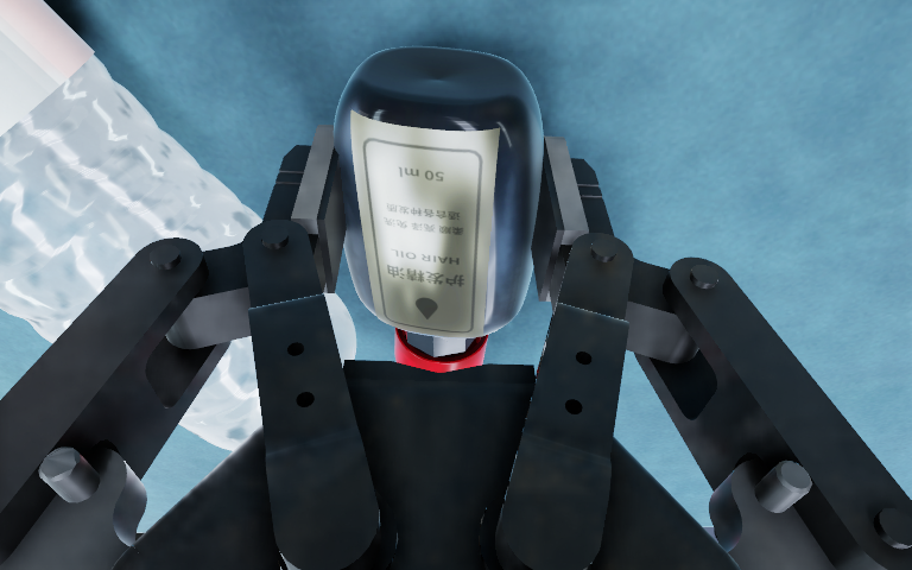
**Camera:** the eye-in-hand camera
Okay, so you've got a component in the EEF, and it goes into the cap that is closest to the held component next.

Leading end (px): (441, 324)
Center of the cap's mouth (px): (442, 324)
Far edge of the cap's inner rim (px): (445, 293)
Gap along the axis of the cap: 2 mm
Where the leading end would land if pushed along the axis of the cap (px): (441, 328)

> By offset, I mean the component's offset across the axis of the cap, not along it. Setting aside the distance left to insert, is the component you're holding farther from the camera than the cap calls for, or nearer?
Nearer

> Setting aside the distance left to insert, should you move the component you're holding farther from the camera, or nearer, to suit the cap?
Farther

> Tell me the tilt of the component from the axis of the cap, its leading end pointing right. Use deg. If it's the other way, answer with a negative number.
4

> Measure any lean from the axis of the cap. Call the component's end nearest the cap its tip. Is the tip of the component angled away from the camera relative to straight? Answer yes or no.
yes

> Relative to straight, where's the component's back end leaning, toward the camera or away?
It's leaning toward the camera.
